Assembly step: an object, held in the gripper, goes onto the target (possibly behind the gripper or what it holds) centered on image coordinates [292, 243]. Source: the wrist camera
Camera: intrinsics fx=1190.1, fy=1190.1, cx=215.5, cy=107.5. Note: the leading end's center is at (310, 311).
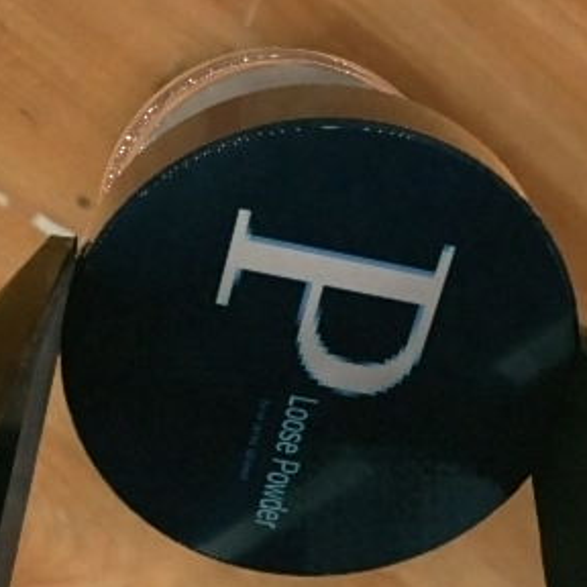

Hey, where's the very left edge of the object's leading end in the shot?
(71, 306)
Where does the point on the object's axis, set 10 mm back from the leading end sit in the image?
(317, 349)
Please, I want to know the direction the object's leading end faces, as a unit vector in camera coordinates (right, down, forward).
[-0.01, -0.32, 0.95]
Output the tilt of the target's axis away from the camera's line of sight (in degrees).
14
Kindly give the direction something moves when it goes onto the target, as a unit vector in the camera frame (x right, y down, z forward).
[-0.11, -0.06, 0.99]
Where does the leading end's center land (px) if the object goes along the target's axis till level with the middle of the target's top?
(278, 270)
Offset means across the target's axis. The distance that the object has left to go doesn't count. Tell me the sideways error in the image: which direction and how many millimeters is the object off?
Left, 2.3 mm
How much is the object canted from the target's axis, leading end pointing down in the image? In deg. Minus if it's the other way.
-15
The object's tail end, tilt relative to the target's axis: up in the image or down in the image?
Down
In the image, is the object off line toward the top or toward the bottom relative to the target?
Toward the bottom
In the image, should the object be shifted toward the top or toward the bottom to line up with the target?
Toward the top
